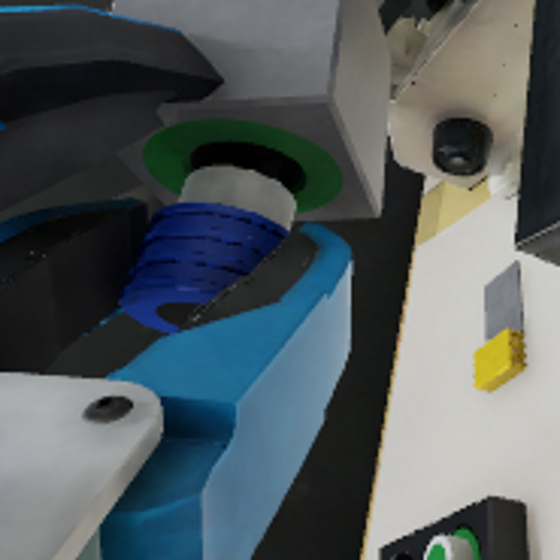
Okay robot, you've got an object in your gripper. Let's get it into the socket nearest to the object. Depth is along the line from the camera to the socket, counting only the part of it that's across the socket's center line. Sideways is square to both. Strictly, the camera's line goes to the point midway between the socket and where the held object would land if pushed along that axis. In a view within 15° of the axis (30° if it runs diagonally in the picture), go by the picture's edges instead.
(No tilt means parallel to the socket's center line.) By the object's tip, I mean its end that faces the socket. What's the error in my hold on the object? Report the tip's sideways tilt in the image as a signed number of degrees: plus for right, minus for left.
6°
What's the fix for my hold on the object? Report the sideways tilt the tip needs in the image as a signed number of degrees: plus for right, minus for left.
-6°
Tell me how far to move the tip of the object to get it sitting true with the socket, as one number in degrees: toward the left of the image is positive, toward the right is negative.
6°
